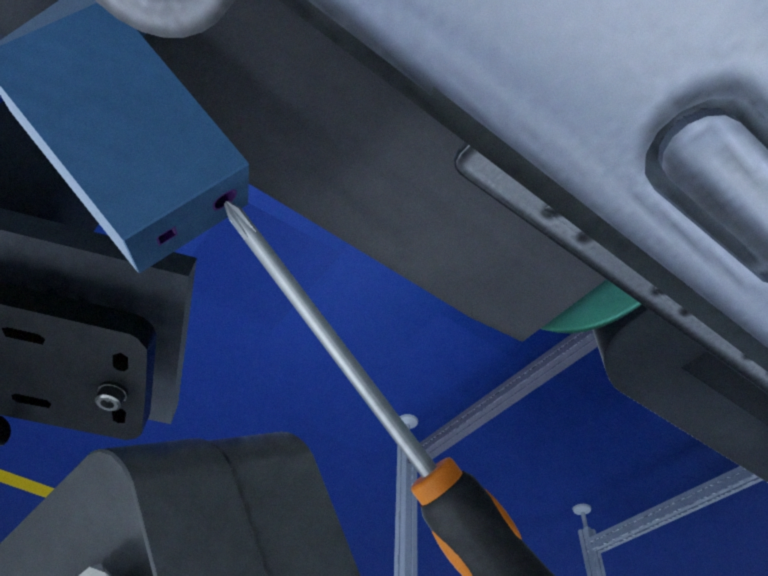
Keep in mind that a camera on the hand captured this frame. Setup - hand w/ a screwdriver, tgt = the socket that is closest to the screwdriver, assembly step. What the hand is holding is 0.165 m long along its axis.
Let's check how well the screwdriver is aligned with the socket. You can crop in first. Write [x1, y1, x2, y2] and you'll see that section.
[180, 180, 310, 310]
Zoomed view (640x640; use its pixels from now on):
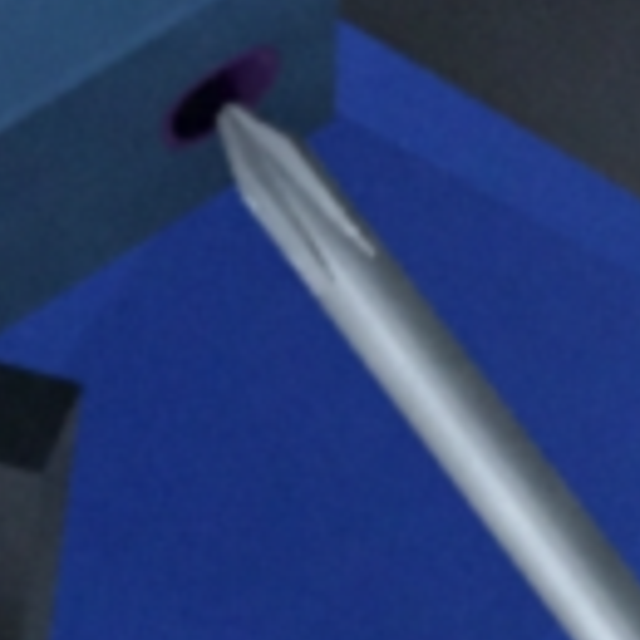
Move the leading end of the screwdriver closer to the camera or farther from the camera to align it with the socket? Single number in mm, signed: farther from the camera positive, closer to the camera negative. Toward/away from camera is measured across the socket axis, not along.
1
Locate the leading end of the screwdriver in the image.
(229, 110)
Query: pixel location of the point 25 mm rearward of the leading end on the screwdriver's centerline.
(525, 504)
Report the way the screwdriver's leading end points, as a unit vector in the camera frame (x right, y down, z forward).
[-0.61, -0.78, 0.15]
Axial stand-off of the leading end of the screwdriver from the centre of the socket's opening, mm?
1 mm
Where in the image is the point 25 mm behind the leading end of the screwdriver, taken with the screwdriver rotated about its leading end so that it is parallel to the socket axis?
(546, 494)
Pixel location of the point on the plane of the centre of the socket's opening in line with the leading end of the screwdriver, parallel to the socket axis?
(216, 95)
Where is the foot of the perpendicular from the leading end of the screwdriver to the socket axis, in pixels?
(233, 114)
